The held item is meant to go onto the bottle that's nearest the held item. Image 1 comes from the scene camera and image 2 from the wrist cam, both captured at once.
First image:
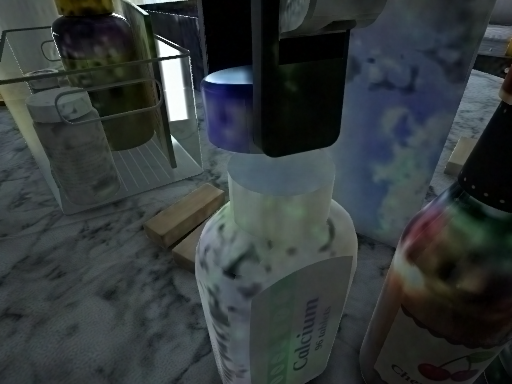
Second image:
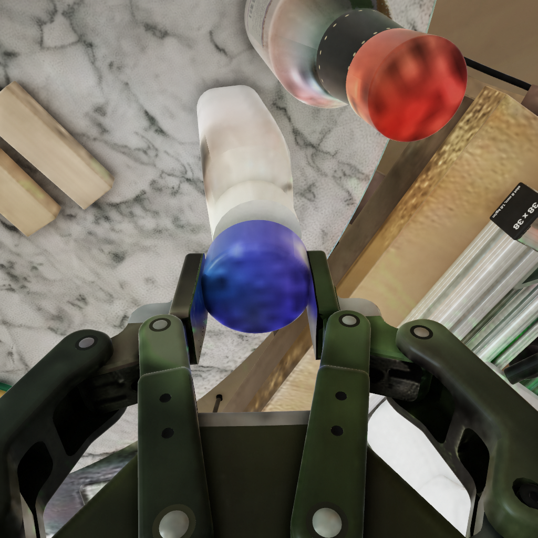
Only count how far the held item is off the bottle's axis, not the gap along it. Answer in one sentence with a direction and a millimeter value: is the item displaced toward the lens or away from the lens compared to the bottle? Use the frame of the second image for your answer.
It is displaced 2.7 mm away from the lens.

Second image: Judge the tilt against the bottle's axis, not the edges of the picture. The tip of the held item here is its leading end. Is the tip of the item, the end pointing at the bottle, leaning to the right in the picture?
Yes

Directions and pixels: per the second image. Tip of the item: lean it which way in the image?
Left

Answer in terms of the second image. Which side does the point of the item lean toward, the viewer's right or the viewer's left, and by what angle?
The viewer's right, 8°

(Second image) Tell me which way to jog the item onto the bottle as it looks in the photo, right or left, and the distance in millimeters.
Right, 2.2 millimeters

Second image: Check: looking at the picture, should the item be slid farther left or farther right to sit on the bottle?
Farther right
